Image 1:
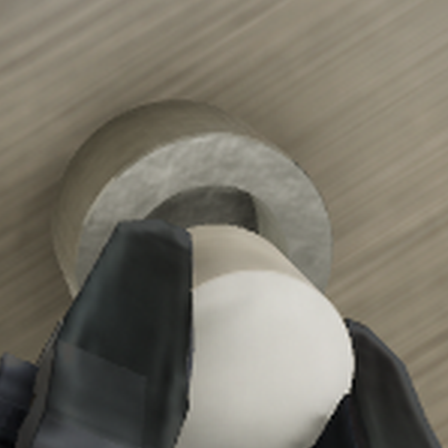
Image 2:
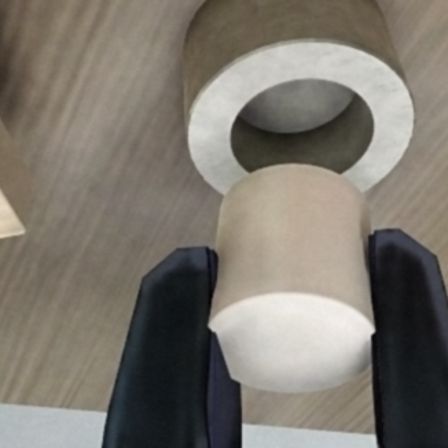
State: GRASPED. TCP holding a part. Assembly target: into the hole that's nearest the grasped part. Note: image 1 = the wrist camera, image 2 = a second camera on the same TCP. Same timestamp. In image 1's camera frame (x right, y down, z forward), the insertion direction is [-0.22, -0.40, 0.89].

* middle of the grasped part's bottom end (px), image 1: [211, 312]
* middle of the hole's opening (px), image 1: [207, 267]
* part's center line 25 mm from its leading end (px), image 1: [242, 363]
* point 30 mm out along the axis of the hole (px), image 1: [258, 334]
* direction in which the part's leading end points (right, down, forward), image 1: [-0.13, -0.30, 0.94]
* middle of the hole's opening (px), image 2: [302, 136]
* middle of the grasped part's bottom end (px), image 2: [295, 218]
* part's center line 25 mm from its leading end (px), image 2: [291, 324]
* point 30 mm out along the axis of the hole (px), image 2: [324, 246]
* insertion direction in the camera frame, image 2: [-0.15, -0.73, 0.67]
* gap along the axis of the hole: 20.3 mm
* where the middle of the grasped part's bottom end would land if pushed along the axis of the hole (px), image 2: [283, 146]
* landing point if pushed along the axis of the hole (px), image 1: [181, 268]

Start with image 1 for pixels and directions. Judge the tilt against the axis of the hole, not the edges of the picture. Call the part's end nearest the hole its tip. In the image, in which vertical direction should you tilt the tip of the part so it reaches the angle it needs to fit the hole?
Up

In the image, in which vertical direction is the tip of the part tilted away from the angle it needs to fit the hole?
Down

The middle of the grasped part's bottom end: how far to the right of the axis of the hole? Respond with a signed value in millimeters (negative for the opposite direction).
-4.8

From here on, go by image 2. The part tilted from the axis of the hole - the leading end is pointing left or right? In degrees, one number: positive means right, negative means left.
8

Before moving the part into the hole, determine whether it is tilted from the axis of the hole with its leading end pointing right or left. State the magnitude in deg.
right, 8°
